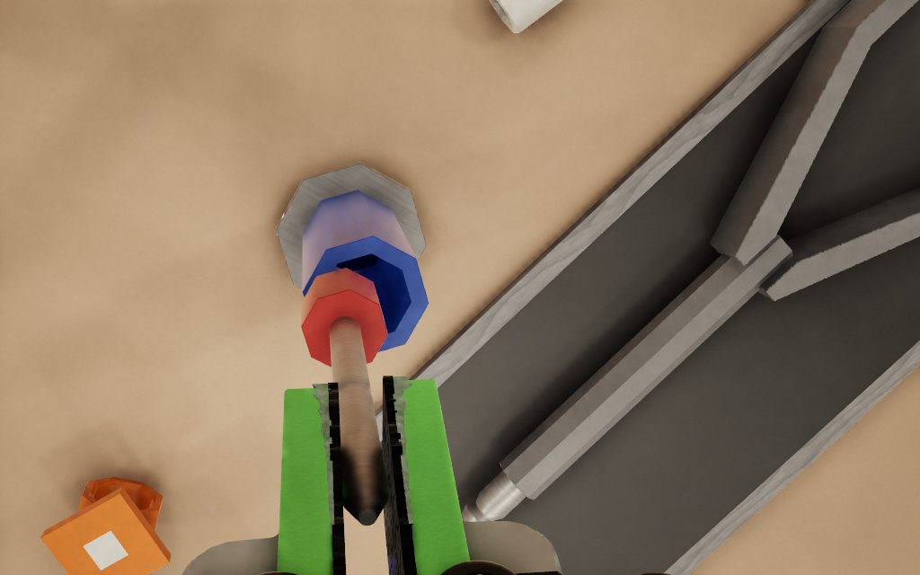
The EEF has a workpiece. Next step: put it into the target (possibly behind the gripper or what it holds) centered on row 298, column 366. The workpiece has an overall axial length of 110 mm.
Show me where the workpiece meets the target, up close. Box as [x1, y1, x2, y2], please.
[220, 150, 500, 430]
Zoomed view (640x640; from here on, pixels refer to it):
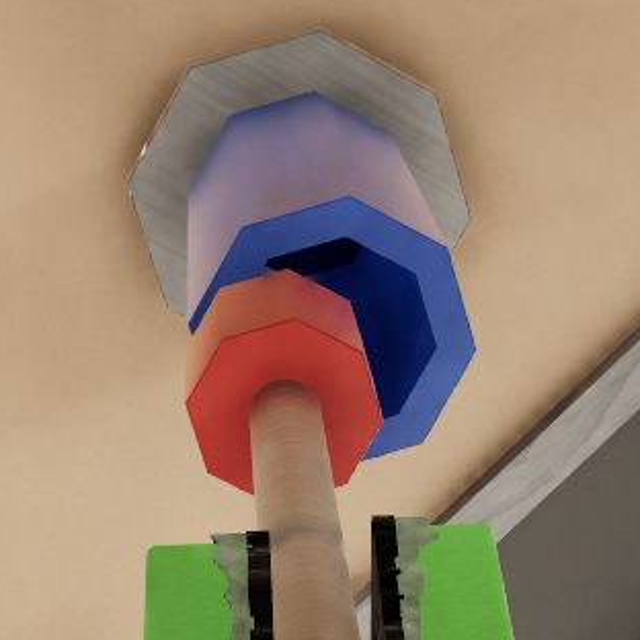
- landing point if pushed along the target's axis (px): (274, 331)
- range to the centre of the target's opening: 25.8 cm
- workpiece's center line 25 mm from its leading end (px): (286, 425)
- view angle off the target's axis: 15.0 degrees

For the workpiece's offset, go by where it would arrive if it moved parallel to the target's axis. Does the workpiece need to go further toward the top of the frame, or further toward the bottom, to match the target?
Further toward the bottom
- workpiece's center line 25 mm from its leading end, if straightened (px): (287, 423)
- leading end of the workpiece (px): (278, 356)

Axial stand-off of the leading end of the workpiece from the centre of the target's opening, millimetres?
Can't tell exactly when looking along the axis: roughly 5 to 32 mm. A look from the side would settle it.
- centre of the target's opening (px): (334, 337)
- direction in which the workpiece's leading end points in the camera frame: [-0.14, -0.25, 0.96]

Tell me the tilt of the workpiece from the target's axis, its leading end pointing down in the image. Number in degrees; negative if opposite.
-0.5
